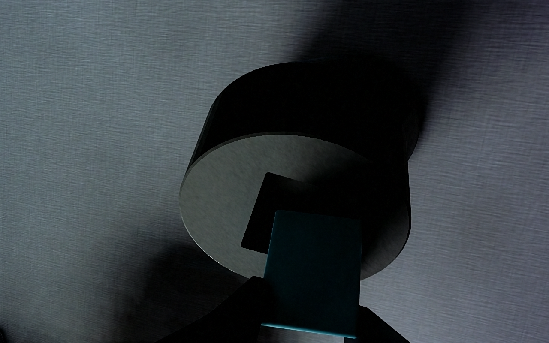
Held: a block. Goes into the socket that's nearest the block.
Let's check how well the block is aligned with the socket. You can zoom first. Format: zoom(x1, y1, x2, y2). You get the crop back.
zoom(200, 53, 490, 343)
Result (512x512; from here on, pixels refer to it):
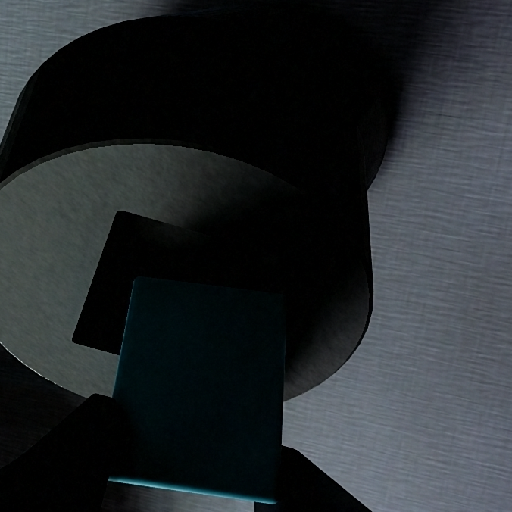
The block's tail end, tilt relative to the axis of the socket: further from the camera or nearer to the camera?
Further
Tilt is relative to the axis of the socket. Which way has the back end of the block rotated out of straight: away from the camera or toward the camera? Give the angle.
Away from the camera, 4°
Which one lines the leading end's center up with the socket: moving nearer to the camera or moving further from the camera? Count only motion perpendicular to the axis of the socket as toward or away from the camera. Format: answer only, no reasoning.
Nearer
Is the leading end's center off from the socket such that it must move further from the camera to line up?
No
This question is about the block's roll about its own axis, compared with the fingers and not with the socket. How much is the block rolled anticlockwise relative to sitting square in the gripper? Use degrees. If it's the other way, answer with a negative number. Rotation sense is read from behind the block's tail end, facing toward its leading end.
+14
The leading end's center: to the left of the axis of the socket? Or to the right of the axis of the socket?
Right
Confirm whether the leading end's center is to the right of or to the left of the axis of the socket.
Right
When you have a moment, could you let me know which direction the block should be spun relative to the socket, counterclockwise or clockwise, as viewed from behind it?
Clockwise
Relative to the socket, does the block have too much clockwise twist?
No.
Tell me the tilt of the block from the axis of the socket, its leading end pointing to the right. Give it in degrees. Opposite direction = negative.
0
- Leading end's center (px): [203, 344]
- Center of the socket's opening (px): [162, 300]
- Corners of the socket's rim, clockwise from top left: [117, 209], [268, 252], [200, 377], [70, 342]
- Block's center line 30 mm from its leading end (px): [187, 483]
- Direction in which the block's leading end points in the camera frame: [0.15, -0.73, 0.67]
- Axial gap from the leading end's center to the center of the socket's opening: 4 mm
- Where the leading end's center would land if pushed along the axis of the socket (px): [205, 328]
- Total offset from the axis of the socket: 11 mm
